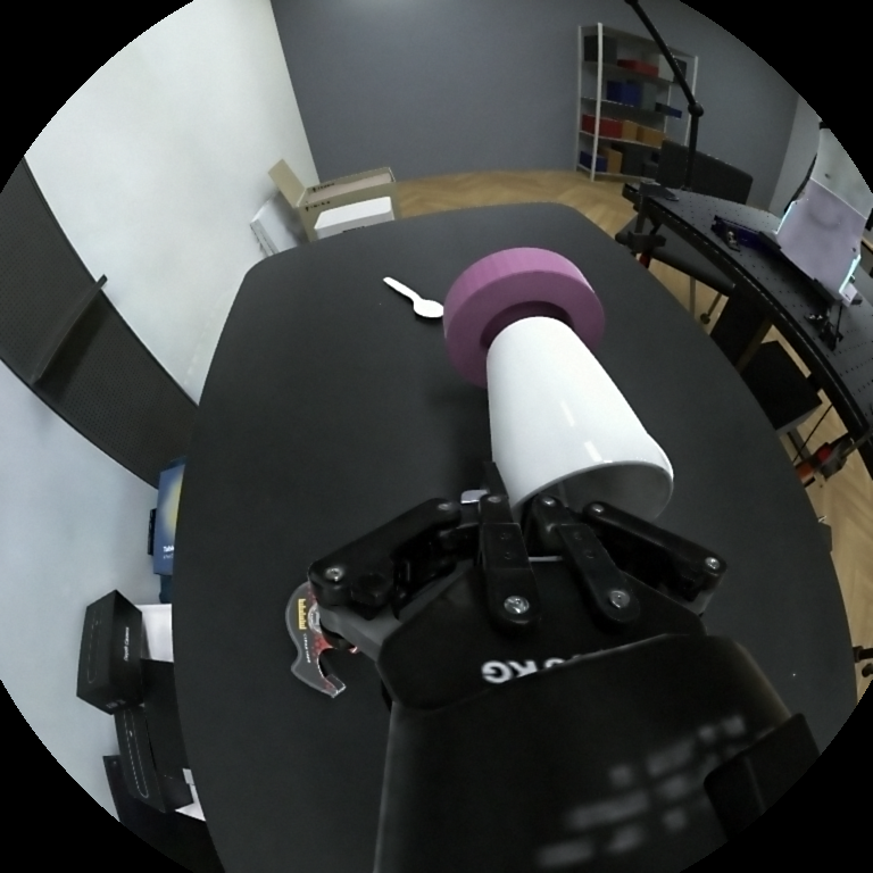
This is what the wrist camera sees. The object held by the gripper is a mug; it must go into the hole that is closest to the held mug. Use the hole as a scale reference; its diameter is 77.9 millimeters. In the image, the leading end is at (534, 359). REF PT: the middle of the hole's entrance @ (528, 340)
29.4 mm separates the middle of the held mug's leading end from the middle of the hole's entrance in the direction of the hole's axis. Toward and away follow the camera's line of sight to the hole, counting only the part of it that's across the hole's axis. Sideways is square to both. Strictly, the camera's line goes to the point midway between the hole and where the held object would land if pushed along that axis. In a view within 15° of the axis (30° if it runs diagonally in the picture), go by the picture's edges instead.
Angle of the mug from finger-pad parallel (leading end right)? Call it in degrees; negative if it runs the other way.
-2
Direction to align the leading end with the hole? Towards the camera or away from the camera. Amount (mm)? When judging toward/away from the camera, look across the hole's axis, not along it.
10.3 mm away
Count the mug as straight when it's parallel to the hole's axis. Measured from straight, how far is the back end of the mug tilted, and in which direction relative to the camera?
12°, toward the camera
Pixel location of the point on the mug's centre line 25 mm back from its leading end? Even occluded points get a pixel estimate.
(542, 380)
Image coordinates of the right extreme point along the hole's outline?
(574, 325)
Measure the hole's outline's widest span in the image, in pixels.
97
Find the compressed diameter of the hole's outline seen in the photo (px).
70
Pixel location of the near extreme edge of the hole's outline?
(515, 304)
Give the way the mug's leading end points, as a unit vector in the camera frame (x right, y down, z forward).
[-0.01, -0.72, 0.69]
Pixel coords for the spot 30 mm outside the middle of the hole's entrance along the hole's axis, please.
(538, 368)
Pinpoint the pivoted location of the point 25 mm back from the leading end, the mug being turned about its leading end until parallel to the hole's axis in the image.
(543, 386)
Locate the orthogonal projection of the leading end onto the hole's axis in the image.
(537, 368)
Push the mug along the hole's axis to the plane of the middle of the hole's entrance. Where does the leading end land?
(524, 332)
